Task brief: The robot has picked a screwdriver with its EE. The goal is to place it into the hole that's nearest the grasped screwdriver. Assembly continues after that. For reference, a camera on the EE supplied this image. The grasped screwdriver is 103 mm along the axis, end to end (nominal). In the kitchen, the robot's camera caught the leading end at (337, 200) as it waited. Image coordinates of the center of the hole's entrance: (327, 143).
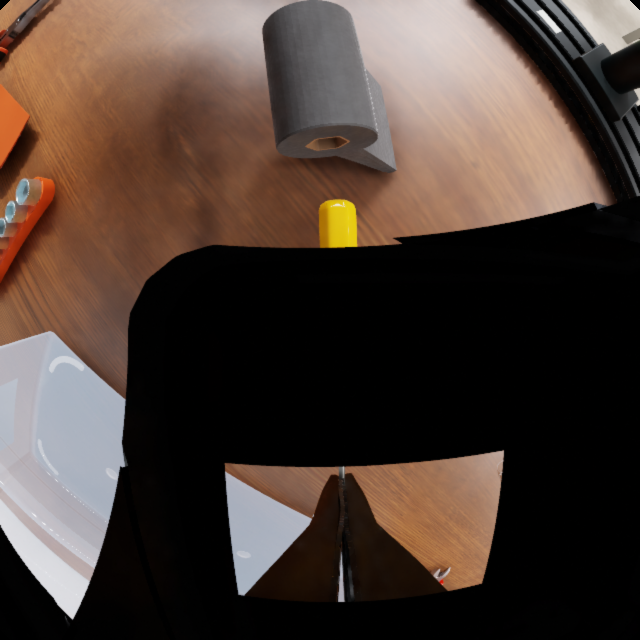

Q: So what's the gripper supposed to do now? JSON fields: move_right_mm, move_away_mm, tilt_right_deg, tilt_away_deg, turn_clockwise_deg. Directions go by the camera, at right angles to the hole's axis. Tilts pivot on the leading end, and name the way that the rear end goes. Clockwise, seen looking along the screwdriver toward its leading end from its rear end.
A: {"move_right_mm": -0.3, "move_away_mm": 2.6, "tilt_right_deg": 6, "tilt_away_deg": 3, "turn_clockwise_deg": 0}
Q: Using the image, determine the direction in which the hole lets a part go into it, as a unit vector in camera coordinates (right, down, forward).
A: [-0.13, -0.96, -0.25]
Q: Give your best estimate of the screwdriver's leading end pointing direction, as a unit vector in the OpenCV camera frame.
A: [-0.03, -0.98, -0.20]
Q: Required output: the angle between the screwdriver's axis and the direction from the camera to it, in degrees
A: 79.2
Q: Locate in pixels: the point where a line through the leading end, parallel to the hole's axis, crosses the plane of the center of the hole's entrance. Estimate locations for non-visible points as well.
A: (328, 140)
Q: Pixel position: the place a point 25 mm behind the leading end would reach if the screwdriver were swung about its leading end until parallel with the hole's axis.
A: (348, 290)
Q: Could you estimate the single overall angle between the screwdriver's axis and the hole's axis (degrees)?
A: 6.5
